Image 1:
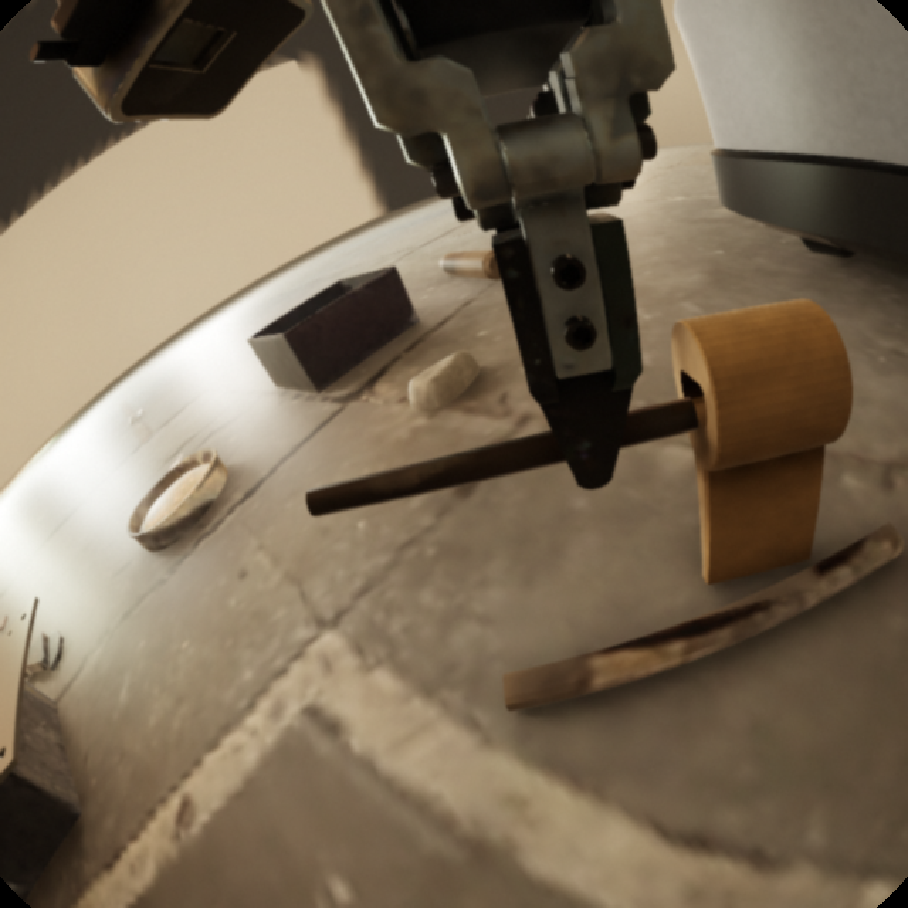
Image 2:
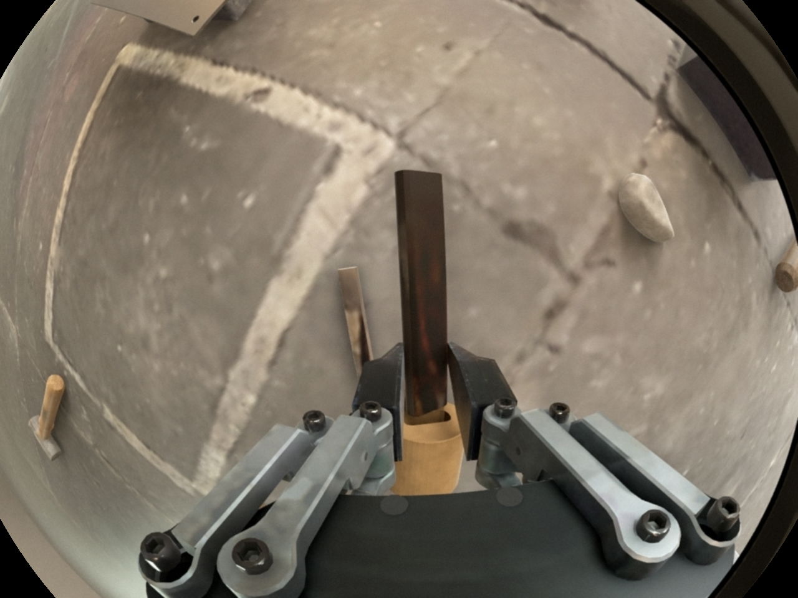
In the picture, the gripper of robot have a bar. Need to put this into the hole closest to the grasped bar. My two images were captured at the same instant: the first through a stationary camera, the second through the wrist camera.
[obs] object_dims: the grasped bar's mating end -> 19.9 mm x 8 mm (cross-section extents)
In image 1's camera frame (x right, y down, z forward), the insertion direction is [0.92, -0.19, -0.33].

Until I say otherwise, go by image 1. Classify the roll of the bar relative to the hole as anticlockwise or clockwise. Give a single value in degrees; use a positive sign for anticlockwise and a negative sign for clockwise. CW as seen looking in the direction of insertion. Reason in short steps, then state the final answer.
Across its leading end, its midline runs from (681, 398) to (688, 429)
Matched to the hole, that would run from (682, 398) to (686, 429)
So it's rolled about 19° anticlockwise
Answer: +19

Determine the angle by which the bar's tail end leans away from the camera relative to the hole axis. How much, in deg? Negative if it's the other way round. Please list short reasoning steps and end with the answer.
If it were straight, the bar would be seen about 78° from end-on
It's seen about 73° from end-on
Its tail end leans 78 - 73 = 5° nearer to the camera, so its leading end points further from the camera
Answer: -5

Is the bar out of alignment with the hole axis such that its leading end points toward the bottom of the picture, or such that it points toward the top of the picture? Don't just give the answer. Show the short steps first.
Leading end at (685, 414)
50 mm back along its center line: (493, 460)
If it were straight, that would be at (495, 453)
The difference has a component of 6.3 px toward the bottom of the picture
At about 3.9 px/mm, that's 6.3 / 3.9 = 1.6 mm
Its tail end leans asin(1.6 / 50) = 2° that way, so its leading end points toward the top of the picture
Answer: Up

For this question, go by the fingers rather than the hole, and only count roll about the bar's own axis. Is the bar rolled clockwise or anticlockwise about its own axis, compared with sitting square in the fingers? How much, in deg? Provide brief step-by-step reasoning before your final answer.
Across its leading end, its midline runs from (681, 398) to (688, 429)
Square in the fingers, that would run from (684, 400) to (685, 427)
So it's rolled about 34° anticlockwise
Answer: Anticlockwise, 34°

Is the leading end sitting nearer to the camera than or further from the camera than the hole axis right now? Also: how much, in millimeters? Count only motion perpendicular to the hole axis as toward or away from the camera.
Further, 2.9 mm

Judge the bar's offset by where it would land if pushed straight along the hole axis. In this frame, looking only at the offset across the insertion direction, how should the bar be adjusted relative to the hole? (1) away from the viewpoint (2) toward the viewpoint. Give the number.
2
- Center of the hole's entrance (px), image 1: (692, 396)
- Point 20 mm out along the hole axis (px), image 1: (615, 412)
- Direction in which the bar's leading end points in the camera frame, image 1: [0.94, -0.23, -0.26]
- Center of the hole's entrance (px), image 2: (426, 417)
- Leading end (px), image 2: (427, 407)
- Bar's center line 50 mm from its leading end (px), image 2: (424, 299)
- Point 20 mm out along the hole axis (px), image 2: (430, 377)
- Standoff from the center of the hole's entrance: 2.3 mm
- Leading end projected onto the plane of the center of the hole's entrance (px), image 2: (426, 412)
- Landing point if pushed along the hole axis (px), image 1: (693, 412)

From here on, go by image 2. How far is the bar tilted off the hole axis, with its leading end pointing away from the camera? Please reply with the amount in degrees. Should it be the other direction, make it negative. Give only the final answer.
+2

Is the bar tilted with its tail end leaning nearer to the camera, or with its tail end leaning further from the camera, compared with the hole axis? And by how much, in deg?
Nearer, 2°
